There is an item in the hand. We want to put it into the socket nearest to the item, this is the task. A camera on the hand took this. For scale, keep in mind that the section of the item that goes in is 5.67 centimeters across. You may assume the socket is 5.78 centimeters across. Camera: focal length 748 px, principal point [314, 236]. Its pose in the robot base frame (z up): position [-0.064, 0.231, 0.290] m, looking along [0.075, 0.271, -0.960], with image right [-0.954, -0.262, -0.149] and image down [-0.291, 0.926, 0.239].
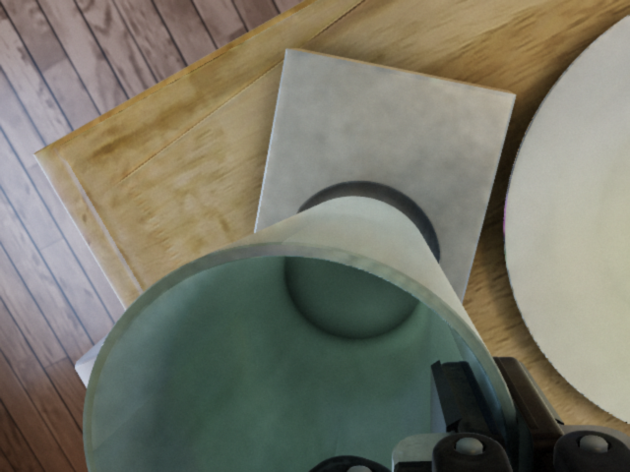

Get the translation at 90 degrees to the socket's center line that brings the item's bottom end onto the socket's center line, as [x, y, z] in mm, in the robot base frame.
[-0.5, -2.6, 0.0]
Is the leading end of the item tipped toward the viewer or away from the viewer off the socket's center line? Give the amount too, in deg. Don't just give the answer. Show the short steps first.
If it were straight, the item would be seen about 17° from end-on
It's seen about 18° from end-on
Its rear end leans 18 - 17 = 1° away from the viewer, so its leading end points toward the viewer
=> 1° toward
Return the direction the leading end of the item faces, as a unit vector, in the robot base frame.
[0.00, -0.01, -1.00]
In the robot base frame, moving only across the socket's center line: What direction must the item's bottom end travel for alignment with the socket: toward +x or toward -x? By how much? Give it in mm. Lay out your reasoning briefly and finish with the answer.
Move to the right ≈ 0.4 mm, along [-1.00, 0.03, 0.00]
Move away from the viewer ≈ -2.7 mm, along [0.03, 1.00, 0.00]
x: 0.4 × -1.0 + -2.7 × 0.03 = -0.5 mm
=> 0.5 mm -x
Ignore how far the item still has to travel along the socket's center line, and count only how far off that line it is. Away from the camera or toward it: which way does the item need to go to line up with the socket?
toward
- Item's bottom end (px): [355, 270]
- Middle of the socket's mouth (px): [360, 258]
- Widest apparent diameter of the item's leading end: 153 px
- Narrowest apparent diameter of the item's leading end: 144 px
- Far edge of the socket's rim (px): [336, 328]
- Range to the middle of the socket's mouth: 27.3 cm
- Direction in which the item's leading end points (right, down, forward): [0.15, -0.25, 0.96]
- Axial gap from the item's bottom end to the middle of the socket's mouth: 6.6 mm
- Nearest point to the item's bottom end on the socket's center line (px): [358, 263]
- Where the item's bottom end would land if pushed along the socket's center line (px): [356, 265]
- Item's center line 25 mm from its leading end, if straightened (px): [347, 291]
